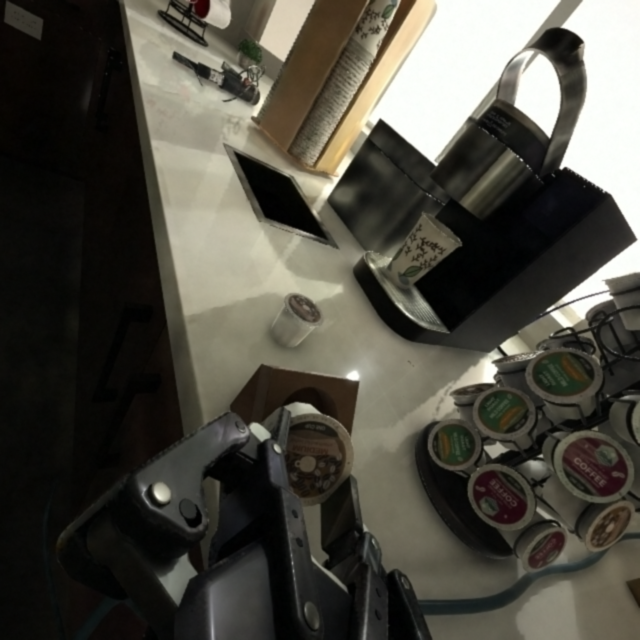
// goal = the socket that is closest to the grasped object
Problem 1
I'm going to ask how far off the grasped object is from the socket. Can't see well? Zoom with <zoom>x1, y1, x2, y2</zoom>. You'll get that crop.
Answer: <zoom>220, 330, 370, 480</zoom>
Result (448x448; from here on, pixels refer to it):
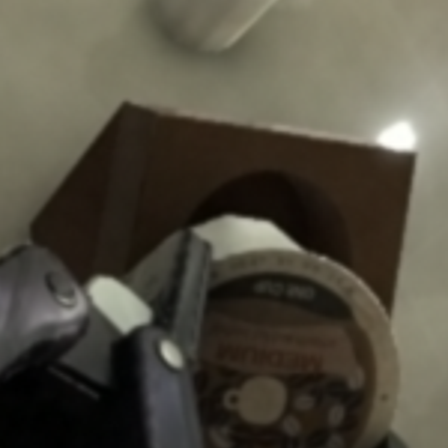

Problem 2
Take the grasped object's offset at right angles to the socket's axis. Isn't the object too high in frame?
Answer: No

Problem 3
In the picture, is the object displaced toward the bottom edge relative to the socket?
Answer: Yes

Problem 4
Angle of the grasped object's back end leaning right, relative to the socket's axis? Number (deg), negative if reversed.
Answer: -10

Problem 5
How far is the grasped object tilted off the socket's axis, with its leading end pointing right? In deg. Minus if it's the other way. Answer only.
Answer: +10

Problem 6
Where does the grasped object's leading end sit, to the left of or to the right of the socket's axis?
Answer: Left

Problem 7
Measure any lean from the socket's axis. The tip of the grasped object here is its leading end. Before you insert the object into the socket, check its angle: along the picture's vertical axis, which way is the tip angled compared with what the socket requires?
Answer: Up

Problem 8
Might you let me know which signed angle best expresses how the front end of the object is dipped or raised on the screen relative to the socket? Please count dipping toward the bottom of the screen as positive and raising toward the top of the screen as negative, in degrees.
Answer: -6°

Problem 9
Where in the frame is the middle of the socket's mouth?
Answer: [265, 266]

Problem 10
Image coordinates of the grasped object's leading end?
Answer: [230, 296]

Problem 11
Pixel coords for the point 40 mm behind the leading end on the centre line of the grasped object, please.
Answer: [259, 377]

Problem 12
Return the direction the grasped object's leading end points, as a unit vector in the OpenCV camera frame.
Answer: [-0.20, -0.05, 0.98]

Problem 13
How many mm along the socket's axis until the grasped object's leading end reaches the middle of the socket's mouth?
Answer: 5 mm

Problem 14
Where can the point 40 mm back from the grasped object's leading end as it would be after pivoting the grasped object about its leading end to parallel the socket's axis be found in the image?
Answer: [295, 352]

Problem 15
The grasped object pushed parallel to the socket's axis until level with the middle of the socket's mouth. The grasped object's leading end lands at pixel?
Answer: [224, 291]
